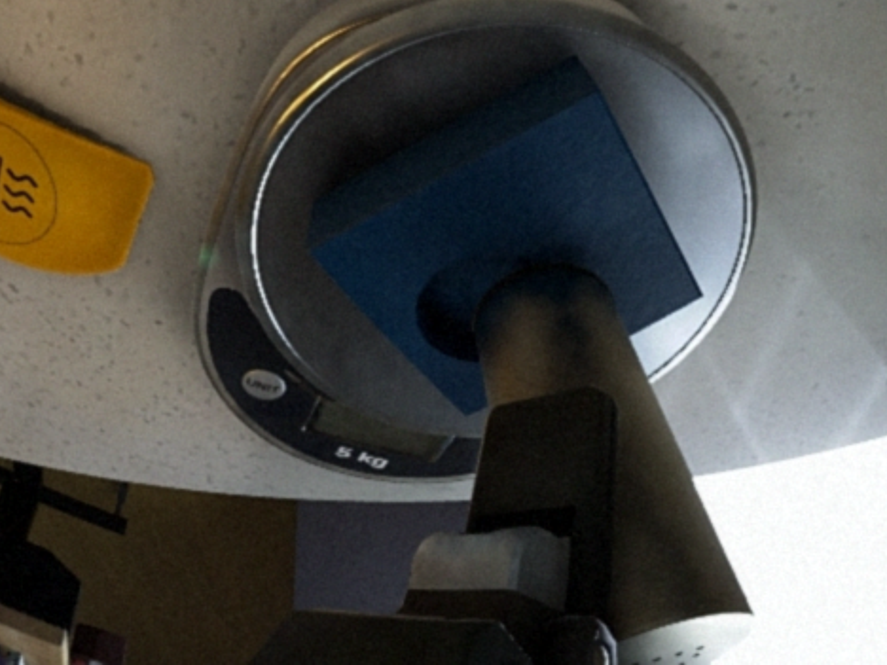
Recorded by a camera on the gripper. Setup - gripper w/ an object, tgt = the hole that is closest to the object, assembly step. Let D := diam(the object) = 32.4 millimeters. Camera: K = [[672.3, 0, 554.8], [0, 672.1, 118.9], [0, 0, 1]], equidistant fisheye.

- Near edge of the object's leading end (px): (532, 264)

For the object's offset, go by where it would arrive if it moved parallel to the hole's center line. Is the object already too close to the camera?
Yes

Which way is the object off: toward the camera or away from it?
Toward the camera, 1.1 mm.
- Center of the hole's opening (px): (489, 311)
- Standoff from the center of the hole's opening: 8.5 mm
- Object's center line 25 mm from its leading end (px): (569, 400)
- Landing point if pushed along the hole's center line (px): (537, 295)
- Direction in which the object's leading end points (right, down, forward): [-0.21, -0.41, 0.89]
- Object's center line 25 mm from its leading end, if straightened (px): (569, 400)

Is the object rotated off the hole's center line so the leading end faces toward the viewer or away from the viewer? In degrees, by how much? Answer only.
1 deg away
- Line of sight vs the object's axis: 43 deg
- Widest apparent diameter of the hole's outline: 146 px
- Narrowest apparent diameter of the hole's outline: 108 px
